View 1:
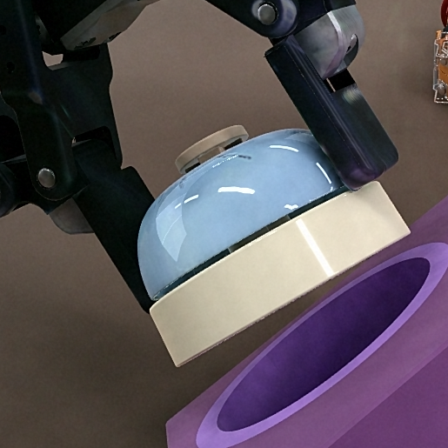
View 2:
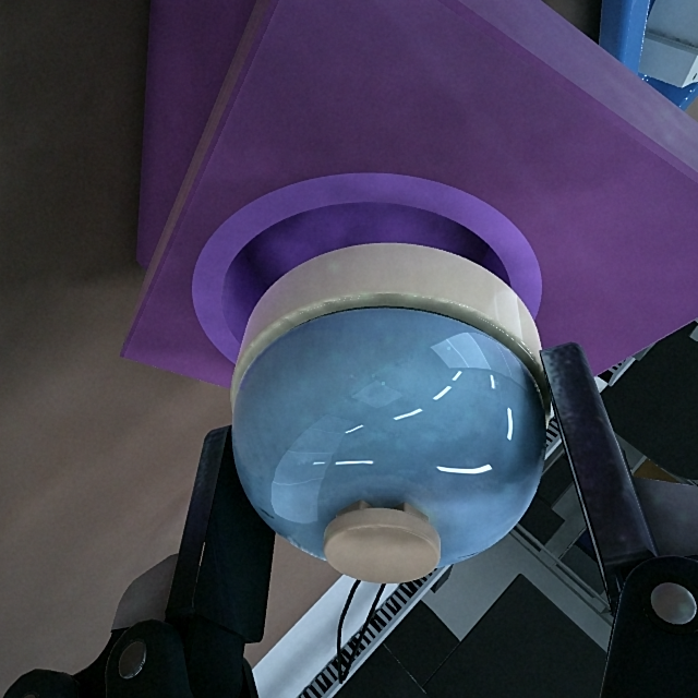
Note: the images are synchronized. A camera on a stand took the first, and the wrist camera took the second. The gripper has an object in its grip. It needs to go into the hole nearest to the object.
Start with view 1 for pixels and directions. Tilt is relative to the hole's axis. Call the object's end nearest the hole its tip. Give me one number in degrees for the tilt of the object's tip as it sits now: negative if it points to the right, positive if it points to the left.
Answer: +8°
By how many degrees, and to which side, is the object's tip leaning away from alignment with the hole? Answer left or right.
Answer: 8 degrees, left
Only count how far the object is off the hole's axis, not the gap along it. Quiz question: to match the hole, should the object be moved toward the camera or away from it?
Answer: Away from it
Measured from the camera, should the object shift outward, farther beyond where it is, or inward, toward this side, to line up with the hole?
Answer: Outward
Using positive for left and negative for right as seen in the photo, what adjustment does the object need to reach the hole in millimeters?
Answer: +0.8 mm
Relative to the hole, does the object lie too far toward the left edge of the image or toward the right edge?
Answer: It lies too far toward the right edge.
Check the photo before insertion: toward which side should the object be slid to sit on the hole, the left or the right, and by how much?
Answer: The left, 0.8 mm
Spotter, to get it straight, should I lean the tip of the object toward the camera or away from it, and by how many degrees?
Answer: Away from the camera, 10°
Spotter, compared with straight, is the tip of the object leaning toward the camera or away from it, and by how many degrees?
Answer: Toward the camera, 10°
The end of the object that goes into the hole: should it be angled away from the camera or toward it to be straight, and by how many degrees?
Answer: Away from the camera, 10°
